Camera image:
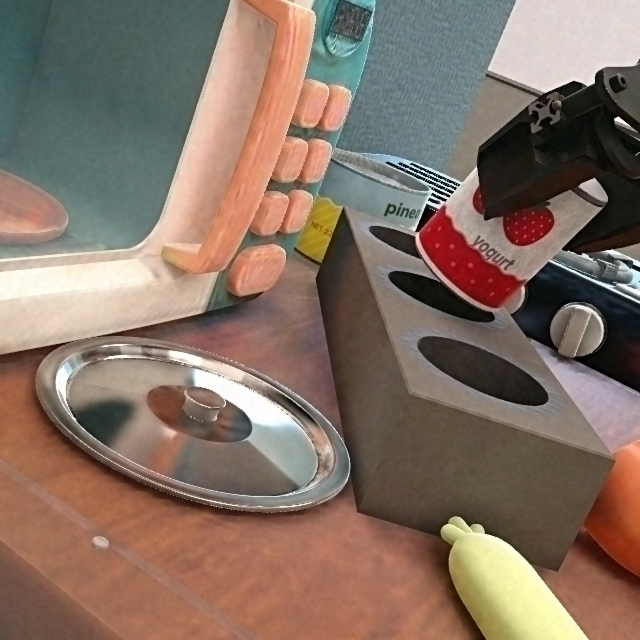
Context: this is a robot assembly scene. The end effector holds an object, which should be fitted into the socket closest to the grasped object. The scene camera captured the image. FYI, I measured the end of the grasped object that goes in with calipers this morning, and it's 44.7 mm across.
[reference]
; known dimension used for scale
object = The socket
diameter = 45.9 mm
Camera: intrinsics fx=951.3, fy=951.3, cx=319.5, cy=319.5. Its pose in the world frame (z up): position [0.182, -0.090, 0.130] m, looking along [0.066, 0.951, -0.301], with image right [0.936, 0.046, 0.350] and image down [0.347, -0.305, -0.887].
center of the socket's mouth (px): (441,295)
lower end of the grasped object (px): (456,272)
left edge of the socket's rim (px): (388,273)
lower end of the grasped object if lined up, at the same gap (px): (452,271)
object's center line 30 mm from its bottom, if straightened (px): (487,202)
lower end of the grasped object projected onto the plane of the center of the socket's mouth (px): (446,297)

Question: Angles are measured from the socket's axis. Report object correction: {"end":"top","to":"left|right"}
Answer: {"end":"top","to":"left"}

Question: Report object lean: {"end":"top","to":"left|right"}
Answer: {"end":"top","to":"right"}

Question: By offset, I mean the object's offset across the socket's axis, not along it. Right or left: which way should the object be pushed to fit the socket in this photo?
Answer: It should be pushed to the left.

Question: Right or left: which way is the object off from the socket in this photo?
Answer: It's off to the right.

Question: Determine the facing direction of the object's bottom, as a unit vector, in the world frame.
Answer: [-0.29, 0.19, -0.94]

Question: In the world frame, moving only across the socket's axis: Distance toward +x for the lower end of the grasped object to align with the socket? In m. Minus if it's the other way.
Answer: -0.0020

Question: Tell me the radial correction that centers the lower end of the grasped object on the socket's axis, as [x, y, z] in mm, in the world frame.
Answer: [-2.0, -0.1, 0.0]

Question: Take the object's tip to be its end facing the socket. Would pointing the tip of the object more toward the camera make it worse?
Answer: No
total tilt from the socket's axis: 20 degrees
